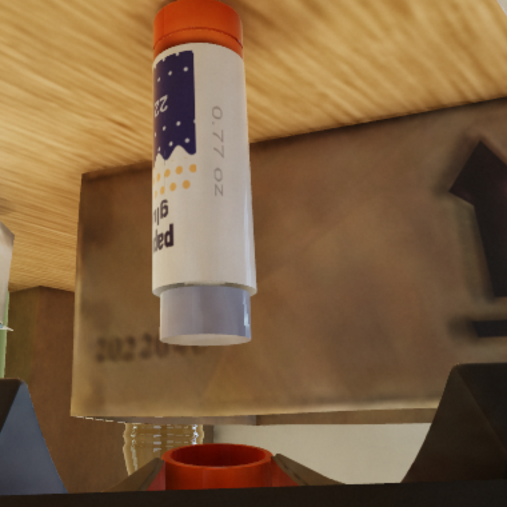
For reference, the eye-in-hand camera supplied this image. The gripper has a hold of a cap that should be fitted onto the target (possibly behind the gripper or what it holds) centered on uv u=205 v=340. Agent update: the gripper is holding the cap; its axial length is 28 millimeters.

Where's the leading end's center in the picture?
(217, 454)

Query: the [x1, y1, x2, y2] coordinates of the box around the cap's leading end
[162, 442, 273, 468]

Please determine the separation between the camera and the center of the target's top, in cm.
15.8 cm

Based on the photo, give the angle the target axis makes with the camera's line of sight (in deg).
83

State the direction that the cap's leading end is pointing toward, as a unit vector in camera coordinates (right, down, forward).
[-0.01, -0.99, 0.17]

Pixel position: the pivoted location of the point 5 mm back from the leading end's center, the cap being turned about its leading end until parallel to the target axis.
(218, 477)

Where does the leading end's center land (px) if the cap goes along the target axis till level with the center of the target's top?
(216, 345)

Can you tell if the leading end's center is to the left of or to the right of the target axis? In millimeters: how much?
2.7 mm right

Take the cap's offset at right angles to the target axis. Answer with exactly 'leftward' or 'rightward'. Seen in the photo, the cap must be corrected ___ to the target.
leftward

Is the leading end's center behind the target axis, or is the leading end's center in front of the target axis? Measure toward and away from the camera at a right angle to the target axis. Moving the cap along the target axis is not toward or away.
Behind

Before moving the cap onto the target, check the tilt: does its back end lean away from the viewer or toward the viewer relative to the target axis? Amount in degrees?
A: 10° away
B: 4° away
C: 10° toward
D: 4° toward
A

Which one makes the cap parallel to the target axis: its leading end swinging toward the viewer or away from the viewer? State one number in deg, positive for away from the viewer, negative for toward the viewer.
10
